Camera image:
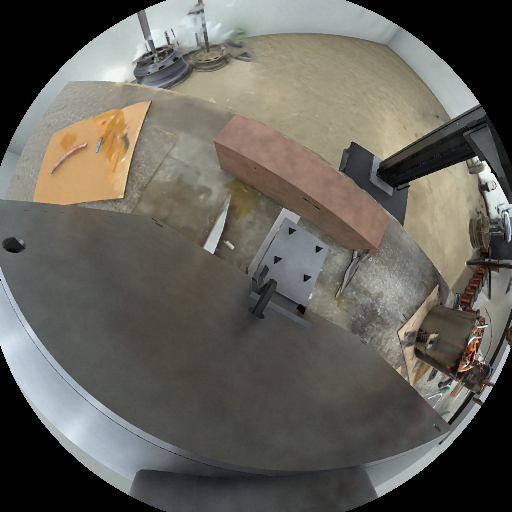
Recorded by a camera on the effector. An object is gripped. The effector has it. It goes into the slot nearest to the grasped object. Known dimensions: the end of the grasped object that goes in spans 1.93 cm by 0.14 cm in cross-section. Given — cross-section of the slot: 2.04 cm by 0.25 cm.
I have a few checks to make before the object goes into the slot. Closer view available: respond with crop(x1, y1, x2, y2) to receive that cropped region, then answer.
crop(260, 160, 360, 260)
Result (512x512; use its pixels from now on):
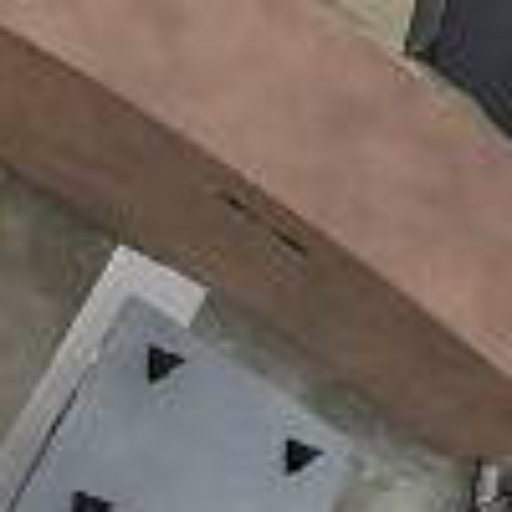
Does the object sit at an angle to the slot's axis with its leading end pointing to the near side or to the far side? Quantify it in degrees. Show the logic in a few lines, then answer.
If it were straight, the object would be seen about 72° from end-on
It's seen about 74° from end-on
Its back end leans 74 - 72 = 2° to the far side, so its leading end points to the near side
So: 2° to the near side
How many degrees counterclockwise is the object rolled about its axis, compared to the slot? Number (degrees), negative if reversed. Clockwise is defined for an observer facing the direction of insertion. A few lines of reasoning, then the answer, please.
Across its leading end, its midline runs from (122, 243) to (208, 289)
Matched to the slot, that would run from (123, 239) to (206, 293)
So it's rolled about 17° counterclockwise
So: 17
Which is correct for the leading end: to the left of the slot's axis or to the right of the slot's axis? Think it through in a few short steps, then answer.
Leading end at (164, 266), slot at (264, 223)
Gap along the axis ≈ 16.7 mm
Pushed straight in, it lands at (207, 194)
Its miss has a component of 63.1 px left
Scale that way ≈ 5.39 px/mm
Offset = 63.1 / 5.39 = 11.7 mm
So: left
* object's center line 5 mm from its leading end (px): (151, 288)
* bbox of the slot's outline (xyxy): [216, 190, 310, 256]
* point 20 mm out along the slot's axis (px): (213, 311)
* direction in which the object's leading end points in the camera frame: [0.52, -0.85, -0.02]
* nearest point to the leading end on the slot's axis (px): (222, 296)
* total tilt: 2°
